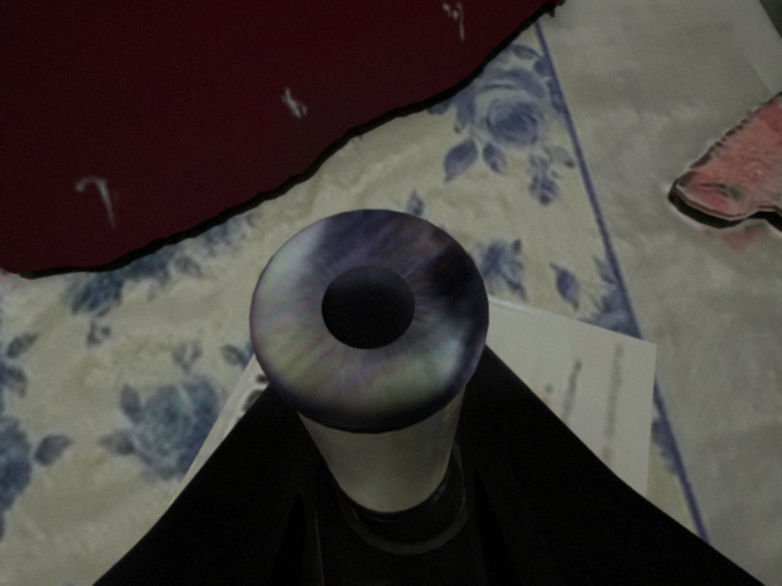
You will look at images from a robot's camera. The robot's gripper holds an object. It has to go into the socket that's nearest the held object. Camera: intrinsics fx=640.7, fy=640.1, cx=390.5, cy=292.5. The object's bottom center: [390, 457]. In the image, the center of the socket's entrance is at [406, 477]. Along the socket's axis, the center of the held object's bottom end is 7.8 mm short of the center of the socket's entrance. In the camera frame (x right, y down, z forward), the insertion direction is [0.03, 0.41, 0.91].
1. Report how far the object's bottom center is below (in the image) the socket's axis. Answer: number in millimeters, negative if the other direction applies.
-2.3

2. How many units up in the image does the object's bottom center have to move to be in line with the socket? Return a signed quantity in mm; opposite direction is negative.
-2.3

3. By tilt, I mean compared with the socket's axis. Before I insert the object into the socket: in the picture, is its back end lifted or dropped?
Lifted

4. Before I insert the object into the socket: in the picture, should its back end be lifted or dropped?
Dropped

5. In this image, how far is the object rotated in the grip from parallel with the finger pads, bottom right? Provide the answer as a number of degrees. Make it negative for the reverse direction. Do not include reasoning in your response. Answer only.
0
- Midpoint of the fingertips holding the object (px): [382, 389]
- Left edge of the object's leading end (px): [329, 457]
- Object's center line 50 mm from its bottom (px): [373, 346]
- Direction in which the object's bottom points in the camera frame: [0.03, 0.45, 0.89]
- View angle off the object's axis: 12°
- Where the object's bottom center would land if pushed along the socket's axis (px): [391, 464]
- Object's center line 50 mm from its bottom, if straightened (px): [373, 366]
